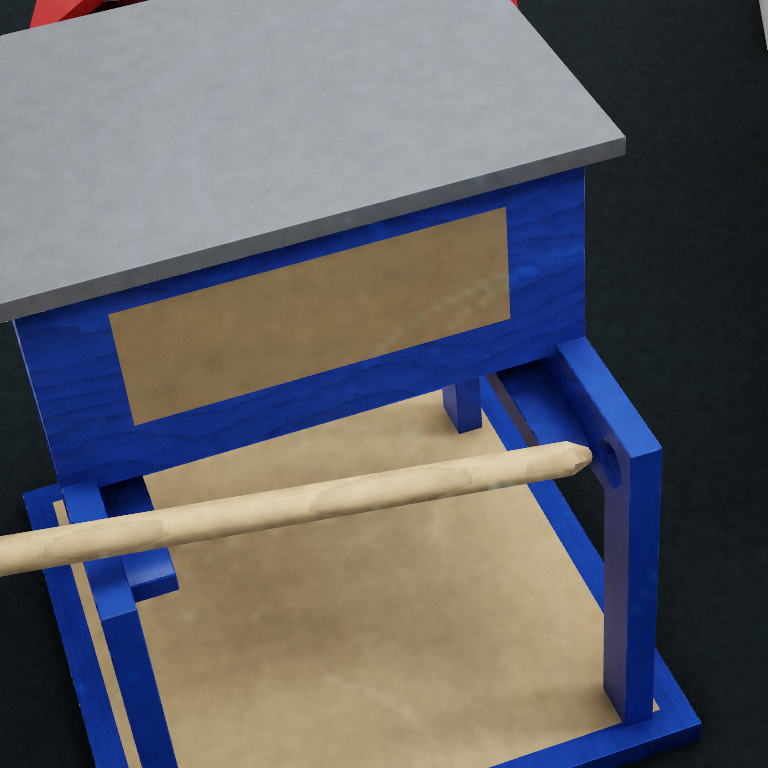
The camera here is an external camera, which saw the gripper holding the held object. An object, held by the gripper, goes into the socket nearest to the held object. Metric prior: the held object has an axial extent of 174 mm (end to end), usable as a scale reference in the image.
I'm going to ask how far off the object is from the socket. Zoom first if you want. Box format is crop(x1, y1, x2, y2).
crop(450, 350, 650, 550)
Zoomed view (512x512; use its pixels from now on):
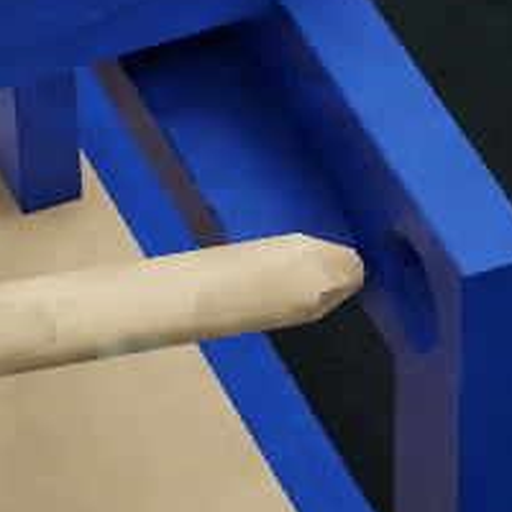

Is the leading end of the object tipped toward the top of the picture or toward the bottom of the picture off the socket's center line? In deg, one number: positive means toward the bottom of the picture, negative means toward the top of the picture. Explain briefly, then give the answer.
Leading end at (357, 268)
20 mm back along its center line: (158, 303)
If it were straight, that would be at (151, 333)
The difference has a component of 26.4 px toward the top of the picture
At about 11.25 px/mm, that's 26.4 / 11.25 = 2.3 mm
Its rear end leans asin(2.3 / 20) = 7° that way, so its leading end points toward the bottom of the picture
=> 7

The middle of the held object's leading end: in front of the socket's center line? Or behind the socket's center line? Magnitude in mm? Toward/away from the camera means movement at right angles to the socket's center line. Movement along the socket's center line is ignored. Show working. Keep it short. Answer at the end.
Leading end at (357, 268), socket at (411, 289)
Gap along the axis ≈ 3.2 mm
Pushed straight in, it lands at (389, 258)
Its miss has a component of 11.3 px away from the viewer
Scale that way ≈ 3.28 px/mm
Offset = 11.3 / 3.28 = 3.4 mm
=> 3.4 mm behind

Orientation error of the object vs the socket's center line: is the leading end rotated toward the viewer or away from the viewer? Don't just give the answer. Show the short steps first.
If it were straight, the object would be seen about 73° from end-on
It's seen about 63° from end-on
Its rear end leans 73 - 63 = 10° toward the viewer, so its leading end points away from the viewer
=> Away
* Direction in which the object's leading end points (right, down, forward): [0.93, -0.14, 0.35]
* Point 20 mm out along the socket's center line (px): (204, 354)
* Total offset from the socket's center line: 4.7 mm
